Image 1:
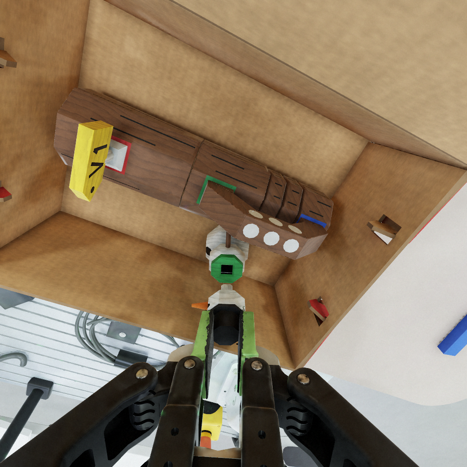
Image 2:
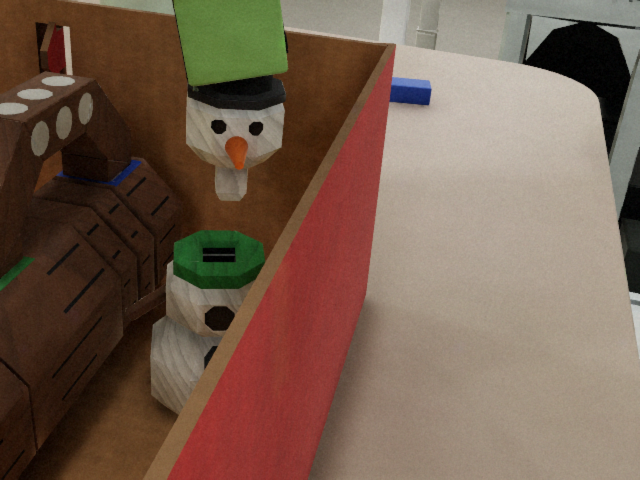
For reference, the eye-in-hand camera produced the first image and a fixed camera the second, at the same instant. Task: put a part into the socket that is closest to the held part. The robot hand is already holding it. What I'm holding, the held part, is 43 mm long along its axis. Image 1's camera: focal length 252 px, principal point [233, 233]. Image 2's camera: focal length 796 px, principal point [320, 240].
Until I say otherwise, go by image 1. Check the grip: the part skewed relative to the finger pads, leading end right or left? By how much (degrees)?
2 degrees left

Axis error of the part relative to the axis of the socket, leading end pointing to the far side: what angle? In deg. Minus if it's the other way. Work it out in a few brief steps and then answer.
Leading end at [226, 286]
30 mm back along its center line: [226, 318]
If it were straight, that would be at [226, 317]
The difference has a component of 0.9 px to the far side
At about 1.16 px/mm, that's 0.9 / 1.16 = 0.8 mm
Its back end leans asin(0.8 / 30) = 2° that way, so its leading end points to the near side
Answer: -2

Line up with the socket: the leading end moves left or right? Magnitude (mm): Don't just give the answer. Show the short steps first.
Leading end at [226, 286], socket at [226, 270]
Gap along the axis ≈ 16.8 mm
Pushed straight in, it lands at [227, 273]
Its miss has a component of 0.3 px right
Scale that way ≈ 1.26 px/mm
Offset = 0.3 / 1.26 = 0.2 mm
Answer: 0.2 mm left

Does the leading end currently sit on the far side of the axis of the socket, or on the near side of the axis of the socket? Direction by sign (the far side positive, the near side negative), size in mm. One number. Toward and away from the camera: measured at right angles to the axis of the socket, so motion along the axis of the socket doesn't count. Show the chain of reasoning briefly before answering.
Image 1: leading end at [226, 286], socket at [226, 270]
Image 2: leading end at [229, 196], socket at [219, 251]
Let g be the gap along the axis, d the offset away from image 1's camera, and s the offset to the right in image 1
s ≈ 0.2 mm
In image 1 it looks 11.9 mm out along the axis: 0.59 g + 0.81 d = 11.9
In image 2 it looks 14.8 mm out along the axis: 0.86 g + 0.04 d + 0.5 s = 14.8
Solving: g = 17.0 mm, d = 2.3 mm
Answer: +2.3
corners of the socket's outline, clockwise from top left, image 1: [220, 264], [233, 265], [232, 276], [220, 275]
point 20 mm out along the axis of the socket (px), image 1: [226, 287]
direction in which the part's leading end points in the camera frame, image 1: [-0.01, -0.49, 0.87]
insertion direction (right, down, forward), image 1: [-0.01, -0.46, 0.89]
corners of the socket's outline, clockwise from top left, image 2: [200, 242], [237, 242], [238, 261], [200, 261]
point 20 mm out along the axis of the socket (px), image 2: [220, 186]
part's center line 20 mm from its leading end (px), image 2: [233, 126]
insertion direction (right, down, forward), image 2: [-0.08, 0.87, 0.48]
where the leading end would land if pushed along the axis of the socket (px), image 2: [228, 251]
